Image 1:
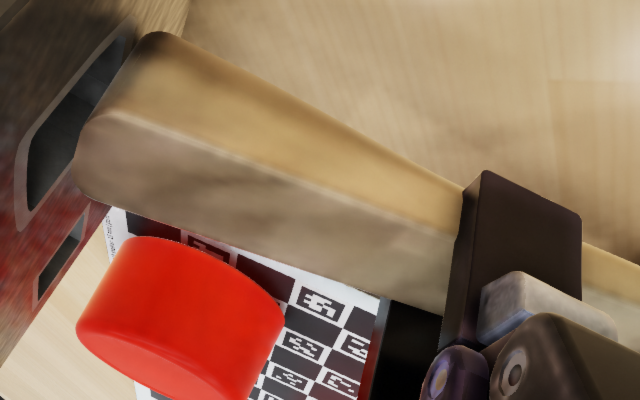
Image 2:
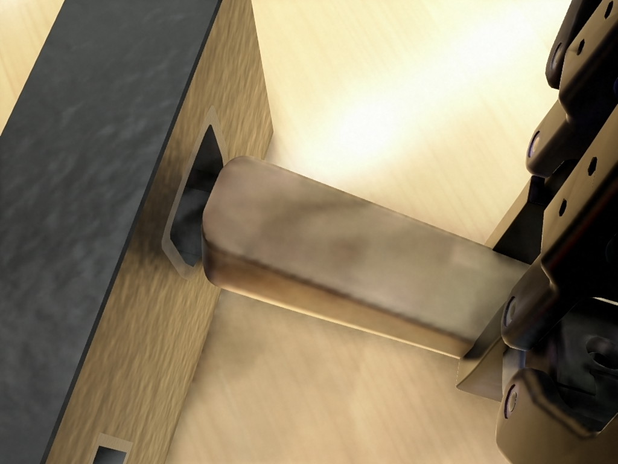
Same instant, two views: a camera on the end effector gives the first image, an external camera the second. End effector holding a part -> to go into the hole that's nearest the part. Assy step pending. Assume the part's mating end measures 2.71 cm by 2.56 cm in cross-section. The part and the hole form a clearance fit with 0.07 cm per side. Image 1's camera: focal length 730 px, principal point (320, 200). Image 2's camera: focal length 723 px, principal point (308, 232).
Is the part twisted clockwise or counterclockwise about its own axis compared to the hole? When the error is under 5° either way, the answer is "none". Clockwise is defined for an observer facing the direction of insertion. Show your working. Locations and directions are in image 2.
Across its leading end, its midline runs from (195, 253) to (223, 186)
Matched to the hole, that would run from (196, 256) to (222, 183)
So it's rolled about 10° clockwise
Answer: clockwise
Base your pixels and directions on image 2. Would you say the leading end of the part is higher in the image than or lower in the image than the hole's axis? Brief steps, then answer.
Leading end at (209, 219), hole at (201, 201)
Gap along the axis ≈ 1.1 mm
Pushed straight in, it lands at (205, 218)
Its miss has a component of 14.6 px toward the bottom of the picture
Scale that way ≈ 4.37 px/mm
Offset = 14.6 / 4.37 = 3.3 mm
Answer: lower
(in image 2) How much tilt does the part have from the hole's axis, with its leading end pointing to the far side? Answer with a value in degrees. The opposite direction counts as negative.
-3
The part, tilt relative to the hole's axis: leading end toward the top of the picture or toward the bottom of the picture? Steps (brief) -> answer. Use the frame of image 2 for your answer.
Leading end at (209, 219)
50 mm back along its center line: (417, 278)
If it were straight, that would be at (420, 271)
The difference has a component of 8.1 px toward the bottom of the picture
At about 4.42 px/mm, that's 8.1 / 4.42 = 1.8 mm
Its tail end leans asin(1.8 / 50) = 2° that way, so its leading end points toward the top of the picture
Answer: up
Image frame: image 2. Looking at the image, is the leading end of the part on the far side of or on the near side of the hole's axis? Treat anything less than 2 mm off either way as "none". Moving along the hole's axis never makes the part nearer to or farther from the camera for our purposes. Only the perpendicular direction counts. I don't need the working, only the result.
far side
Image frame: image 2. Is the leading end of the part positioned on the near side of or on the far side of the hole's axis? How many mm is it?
6.5 mm to the far side
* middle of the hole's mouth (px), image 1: (76, 121)
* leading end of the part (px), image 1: (104, 98)
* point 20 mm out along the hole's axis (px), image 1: (181, 180)
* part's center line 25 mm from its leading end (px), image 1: (233, 164)
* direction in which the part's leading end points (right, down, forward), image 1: [-0.88, -0.45, -0.15]
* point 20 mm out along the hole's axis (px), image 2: (286, 222)
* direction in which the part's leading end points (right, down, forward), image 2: [-0.96, -0.27, 0.07]
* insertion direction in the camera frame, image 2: [-0.96, -0.24, 0.13]
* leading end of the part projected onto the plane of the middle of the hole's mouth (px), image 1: (99, 95)
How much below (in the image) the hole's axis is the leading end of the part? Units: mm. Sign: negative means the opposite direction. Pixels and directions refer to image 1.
-5.8
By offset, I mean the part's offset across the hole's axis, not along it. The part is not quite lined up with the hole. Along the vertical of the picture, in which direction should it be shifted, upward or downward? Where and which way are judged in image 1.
Downward
